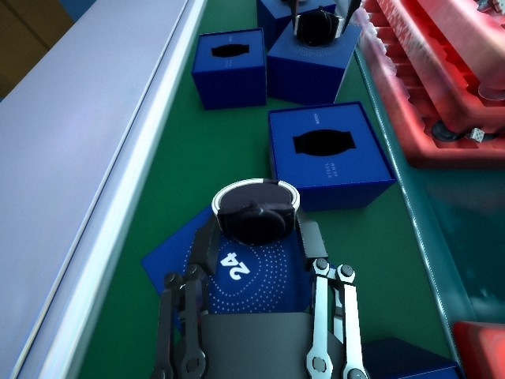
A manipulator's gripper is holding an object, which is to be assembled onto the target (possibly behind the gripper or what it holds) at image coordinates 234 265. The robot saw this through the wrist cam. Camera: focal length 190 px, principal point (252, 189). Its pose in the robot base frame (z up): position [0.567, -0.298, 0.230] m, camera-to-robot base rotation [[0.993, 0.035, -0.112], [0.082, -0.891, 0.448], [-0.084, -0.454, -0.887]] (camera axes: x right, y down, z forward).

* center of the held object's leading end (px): (259, 243)
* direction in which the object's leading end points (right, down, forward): [0.11, 0.78, 0.62]
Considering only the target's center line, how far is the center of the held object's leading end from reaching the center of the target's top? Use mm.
Unclear from nearly end-on: roughly 0 to 16 mm. A look from the side would help.
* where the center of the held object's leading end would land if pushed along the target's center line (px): (259, 246)
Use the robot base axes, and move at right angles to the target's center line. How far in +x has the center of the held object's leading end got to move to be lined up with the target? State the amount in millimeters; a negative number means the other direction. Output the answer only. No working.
-21.5
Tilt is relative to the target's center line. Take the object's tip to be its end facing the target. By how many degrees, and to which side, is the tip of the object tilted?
2° to the right
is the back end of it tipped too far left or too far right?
left
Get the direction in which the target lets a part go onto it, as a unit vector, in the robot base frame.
[0.00, 0.00, -1.00]
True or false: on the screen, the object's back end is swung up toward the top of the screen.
True
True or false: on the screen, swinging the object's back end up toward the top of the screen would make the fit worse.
True
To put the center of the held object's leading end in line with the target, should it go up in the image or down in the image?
down
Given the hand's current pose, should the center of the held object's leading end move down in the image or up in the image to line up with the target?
down
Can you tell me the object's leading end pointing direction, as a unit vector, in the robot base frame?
[0.06, -0.41, -0.91]
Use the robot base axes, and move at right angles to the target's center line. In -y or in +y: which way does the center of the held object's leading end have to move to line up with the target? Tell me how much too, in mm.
-y, 17.8 mm
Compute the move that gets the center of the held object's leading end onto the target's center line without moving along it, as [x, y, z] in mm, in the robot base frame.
[-21.5, -17.8, 0.0]
